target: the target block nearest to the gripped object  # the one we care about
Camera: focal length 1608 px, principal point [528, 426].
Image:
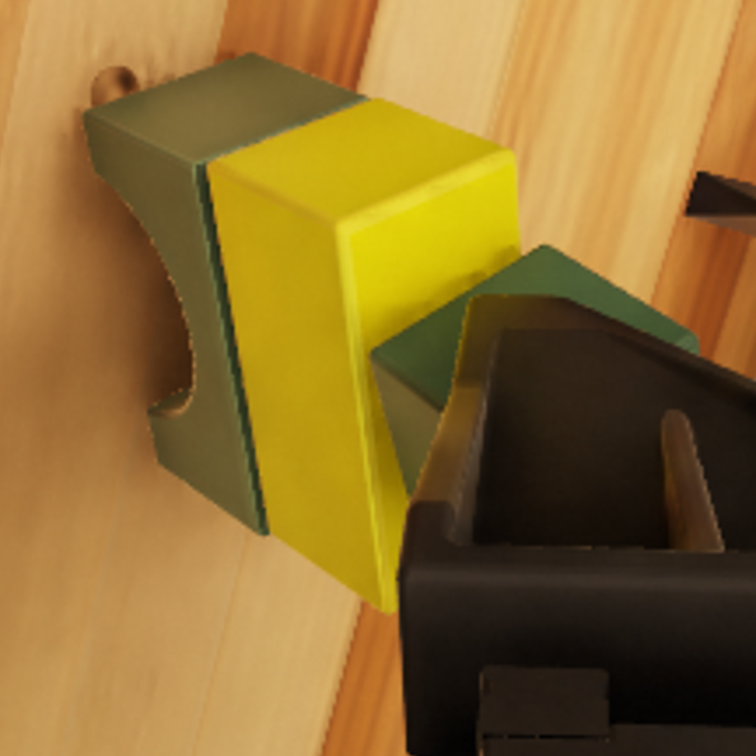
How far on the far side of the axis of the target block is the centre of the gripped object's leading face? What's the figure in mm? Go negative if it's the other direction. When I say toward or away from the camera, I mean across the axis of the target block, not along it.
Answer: 0
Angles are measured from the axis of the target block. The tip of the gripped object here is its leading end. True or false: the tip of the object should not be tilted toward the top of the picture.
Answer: True
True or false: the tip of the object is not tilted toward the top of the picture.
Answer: False
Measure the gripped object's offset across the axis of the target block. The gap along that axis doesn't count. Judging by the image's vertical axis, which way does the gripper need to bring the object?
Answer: Down
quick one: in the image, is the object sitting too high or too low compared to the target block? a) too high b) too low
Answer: a
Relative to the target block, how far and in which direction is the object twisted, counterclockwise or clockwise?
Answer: It's twisted 10° counterclockwise.
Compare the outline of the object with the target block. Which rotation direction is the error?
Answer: Counterclockwise
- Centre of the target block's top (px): [451, 394]
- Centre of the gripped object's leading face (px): [475, 378]
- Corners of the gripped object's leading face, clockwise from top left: [362, 348], [544, 236], [573, 404], [409, 514]
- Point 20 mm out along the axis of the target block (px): [557, 453]
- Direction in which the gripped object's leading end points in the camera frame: [-0.63, -0.46, 0.63]
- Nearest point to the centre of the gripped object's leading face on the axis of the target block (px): [461, 400]
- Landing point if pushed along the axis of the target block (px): [465, 372]
